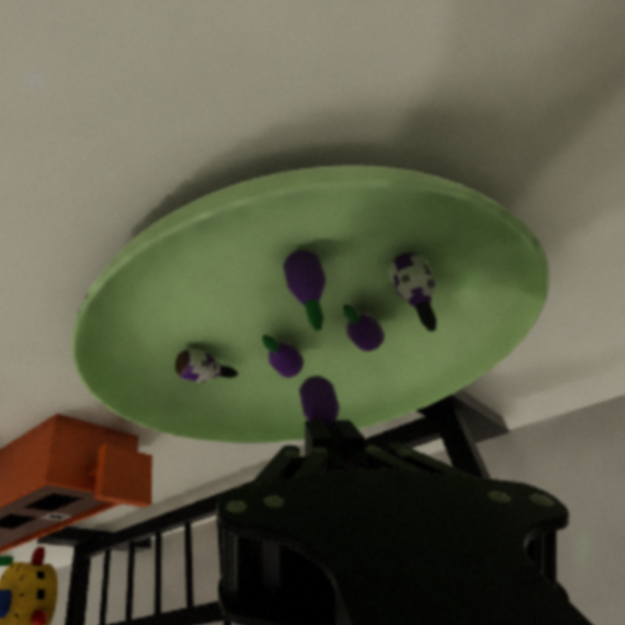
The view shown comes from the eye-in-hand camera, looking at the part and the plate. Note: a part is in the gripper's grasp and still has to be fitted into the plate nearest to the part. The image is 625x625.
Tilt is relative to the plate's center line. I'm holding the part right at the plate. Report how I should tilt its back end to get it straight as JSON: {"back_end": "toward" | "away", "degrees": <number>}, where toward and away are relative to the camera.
{"back_end": "away", "degrees": 7}

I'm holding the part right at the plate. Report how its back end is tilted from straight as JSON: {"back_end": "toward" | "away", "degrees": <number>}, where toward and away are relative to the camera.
{"back_end": "toward", "degrees": 7}

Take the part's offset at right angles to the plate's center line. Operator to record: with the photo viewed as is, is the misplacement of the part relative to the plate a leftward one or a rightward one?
Rightward

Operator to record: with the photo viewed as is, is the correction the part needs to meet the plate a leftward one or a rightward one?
Leftward

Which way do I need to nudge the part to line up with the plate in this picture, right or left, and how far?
Left, 2.1 mm

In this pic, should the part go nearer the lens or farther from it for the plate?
Nearer
